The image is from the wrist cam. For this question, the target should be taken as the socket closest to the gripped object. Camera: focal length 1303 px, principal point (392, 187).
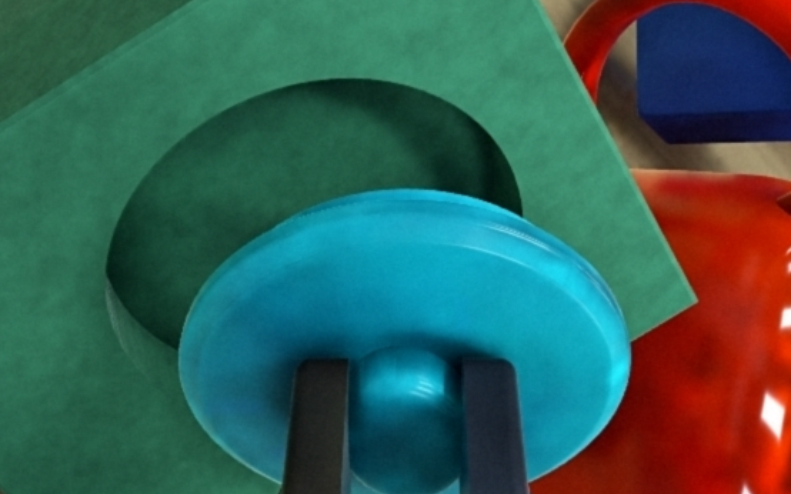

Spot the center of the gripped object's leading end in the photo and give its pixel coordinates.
(402, 318)

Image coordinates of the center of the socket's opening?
(321, 266)

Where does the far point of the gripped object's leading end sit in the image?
(447, 427)

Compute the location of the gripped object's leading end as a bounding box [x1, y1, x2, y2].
[221, 185, 584, 429]

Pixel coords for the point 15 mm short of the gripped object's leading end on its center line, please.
(403, 408)

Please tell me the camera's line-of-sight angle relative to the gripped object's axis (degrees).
48

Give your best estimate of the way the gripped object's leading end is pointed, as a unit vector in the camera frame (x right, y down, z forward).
[0.00, -0.67, 0.75]

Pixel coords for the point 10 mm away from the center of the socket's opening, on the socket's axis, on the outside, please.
(337, 309)

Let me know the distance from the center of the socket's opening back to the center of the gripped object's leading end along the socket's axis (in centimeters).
1.5

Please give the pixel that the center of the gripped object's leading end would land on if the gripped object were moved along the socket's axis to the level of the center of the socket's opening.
(375, 255)

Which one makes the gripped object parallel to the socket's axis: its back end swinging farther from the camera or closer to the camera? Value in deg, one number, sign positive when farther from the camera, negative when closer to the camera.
-4

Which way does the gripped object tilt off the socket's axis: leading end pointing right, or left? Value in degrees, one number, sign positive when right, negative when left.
17

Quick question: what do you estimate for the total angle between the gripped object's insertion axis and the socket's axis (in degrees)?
17
